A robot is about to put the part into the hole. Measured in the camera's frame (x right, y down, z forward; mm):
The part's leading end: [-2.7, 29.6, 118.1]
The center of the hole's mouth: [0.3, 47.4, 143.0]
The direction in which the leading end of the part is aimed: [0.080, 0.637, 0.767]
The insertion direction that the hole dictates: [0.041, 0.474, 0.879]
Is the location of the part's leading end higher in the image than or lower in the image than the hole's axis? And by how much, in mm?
Higher, 3.8 mm
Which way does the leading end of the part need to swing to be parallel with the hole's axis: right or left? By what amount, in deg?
Left, 2°
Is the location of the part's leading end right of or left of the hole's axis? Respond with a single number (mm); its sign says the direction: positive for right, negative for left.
-1.7
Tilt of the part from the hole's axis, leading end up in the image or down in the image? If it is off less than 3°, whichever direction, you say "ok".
Down
